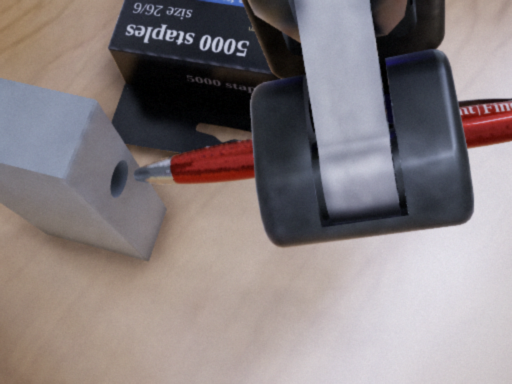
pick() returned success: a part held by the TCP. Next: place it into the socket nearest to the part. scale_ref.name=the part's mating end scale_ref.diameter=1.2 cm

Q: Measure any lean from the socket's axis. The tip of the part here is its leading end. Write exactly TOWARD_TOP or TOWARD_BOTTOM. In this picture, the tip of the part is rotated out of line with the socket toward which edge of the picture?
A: TOWARD_BOTTOM
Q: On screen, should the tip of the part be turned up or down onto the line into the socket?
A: up
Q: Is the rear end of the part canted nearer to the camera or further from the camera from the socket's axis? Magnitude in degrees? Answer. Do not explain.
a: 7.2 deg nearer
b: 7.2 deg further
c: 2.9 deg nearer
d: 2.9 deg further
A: a
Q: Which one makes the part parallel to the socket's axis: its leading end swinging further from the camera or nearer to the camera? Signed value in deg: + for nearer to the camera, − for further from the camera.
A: 7.2
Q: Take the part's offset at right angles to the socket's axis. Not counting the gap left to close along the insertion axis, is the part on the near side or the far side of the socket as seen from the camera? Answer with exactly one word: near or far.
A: far
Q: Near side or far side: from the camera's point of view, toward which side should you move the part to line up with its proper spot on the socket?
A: Near side
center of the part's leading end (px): (135, 175)
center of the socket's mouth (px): (119, 178)
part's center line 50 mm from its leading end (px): (276, 155)
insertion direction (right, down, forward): [-0.96, -0.23, 0.15]
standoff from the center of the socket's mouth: 3.0 mm
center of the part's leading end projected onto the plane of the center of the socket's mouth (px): (127, 173)
